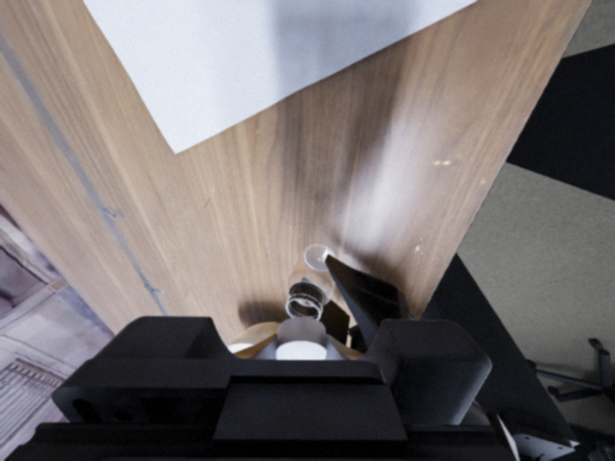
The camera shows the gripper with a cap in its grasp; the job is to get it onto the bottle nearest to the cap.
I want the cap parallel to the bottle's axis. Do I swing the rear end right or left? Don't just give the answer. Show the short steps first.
Leading end at (302, 330)
10 mm back along its center line: (302, 343)
If it were straight, that would be at (299, 343)
The difference has a component of 3.5 px right
At about 1.38 px/mm, that's 3.5 / 1.38 = 2.5 mm
Its rear end leans asin(2.5 / 10) = 14° that way, so its leading end points left
=> left
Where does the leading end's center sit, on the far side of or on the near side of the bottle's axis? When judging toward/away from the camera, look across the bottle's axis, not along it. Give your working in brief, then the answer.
Leading end at (302, 330), bottle at (302, 312)
Gap along the axis ≈ 20.4 mm
Pushed straight on, it lands at (308, 308)
Its miss has a component of 5.4 px to the near side
Scale that way ≈ 0.7 px/mm
Offset = 5.4 / 0.7 = 7.7 mm
=> near side
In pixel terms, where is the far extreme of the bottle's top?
(299, 322)
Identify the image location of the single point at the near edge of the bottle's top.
(305, 300)
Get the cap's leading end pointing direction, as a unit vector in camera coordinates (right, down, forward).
[-0.01, -0.54, 0.84]
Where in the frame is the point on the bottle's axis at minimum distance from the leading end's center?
(295, 333)
